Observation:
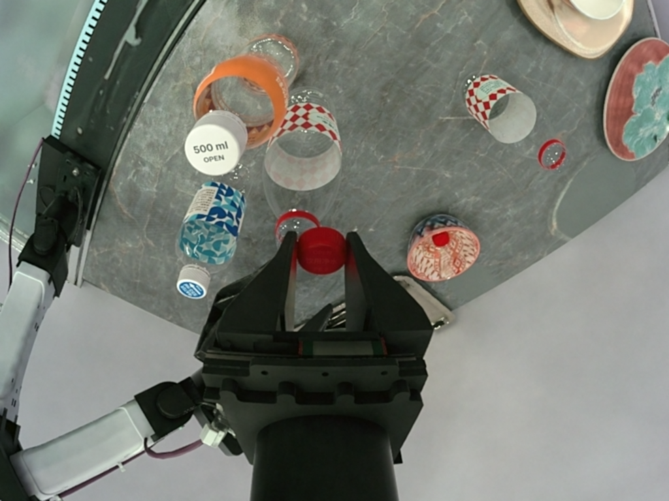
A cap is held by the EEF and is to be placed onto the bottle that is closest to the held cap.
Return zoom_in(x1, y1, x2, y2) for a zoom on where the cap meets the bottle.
zoom_in(250, 170, 410, 330)
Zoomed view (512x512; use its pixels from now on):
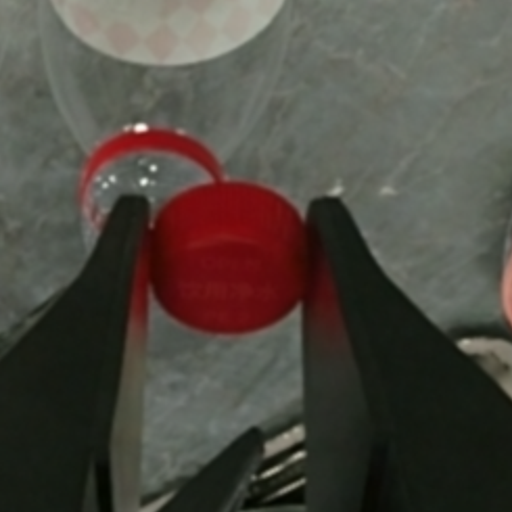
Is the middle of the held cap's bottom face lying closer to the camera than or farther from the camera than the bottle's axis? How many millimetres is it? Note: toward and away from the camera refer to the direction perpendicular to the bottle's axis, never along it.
3.3 mm closer
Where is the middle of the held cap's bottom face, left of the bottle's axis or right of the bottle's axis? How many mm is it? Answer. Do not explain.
14.5 mm right
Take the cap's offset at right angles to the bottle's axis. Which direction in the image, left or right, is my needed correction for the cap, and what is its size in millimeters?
Left, 14.5 mm
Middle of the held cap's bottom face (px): (228, 238)
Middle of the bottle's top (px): (150, 245)
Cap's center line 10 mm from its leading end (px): (228, 279)
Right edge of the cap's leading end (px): (306, 241)
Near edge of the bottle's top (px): (149, 197)
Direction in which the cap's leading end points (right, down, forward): [-0.03, -0.72, 0.69]
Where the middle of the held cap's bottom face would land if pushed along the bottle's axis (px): (228, 234)
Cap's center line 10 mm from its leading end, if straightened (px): (229, 279)
